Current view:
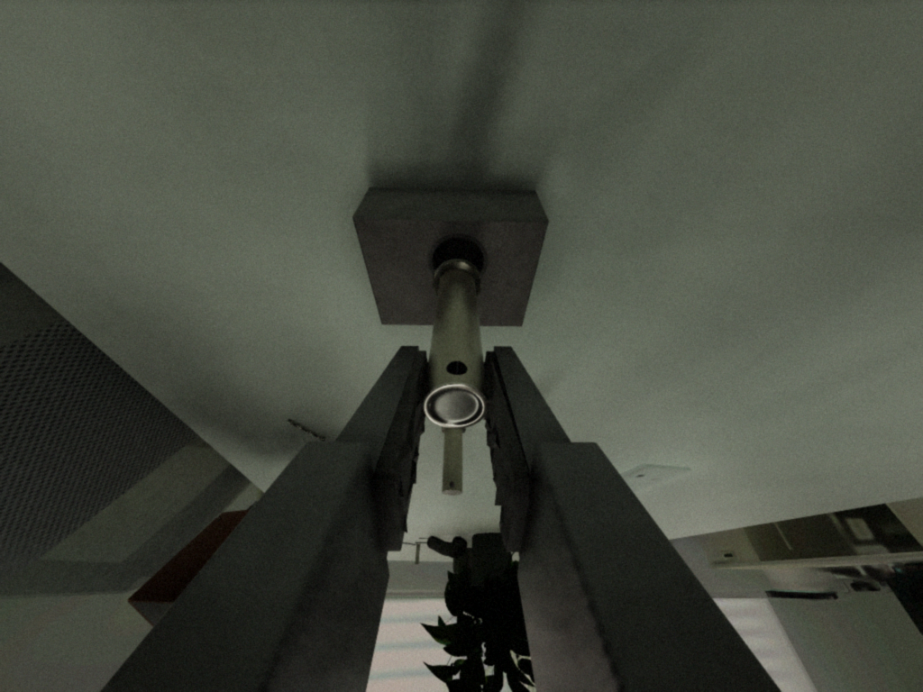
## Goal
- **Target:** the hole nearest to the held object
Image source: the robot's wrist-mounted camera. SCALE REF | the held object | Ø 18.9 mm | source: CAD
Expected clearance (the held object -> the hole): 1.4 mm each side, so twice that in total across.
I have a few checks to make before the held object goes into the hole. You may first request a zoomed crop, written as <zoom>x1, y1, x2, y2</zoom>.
<zoom>350, 160, 650, 460</zoom>
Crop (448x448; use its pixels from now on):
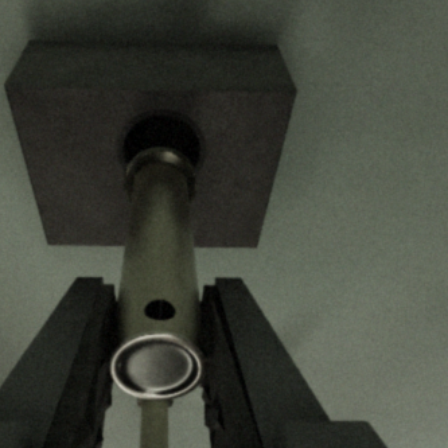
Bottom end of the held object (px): [160, 182]
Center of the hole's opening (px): [161, 152]
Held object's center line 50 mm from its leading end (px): [159, 306]
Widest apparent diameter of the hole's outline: 77 px
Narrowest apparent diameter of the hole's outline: 68 px
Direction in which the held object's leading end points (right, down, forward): [-0.01, -0.59, 0.81]
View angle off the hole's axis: 32 degrees
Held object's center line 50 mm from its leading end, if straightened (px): [157, 350]
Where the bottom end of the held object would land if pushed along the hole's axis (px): [161, 152]
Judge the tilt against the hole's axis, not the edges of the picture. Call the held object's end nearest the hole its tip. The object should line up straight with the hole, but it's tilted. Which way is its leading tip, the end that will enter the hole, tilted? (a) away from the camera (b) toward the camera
a
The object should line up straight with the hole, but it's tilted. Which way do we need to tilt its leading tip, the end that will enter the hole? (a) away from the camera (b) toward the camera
b
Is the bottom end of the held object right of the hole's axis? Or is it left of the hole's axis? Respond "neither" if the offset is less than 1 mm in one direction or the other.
neither
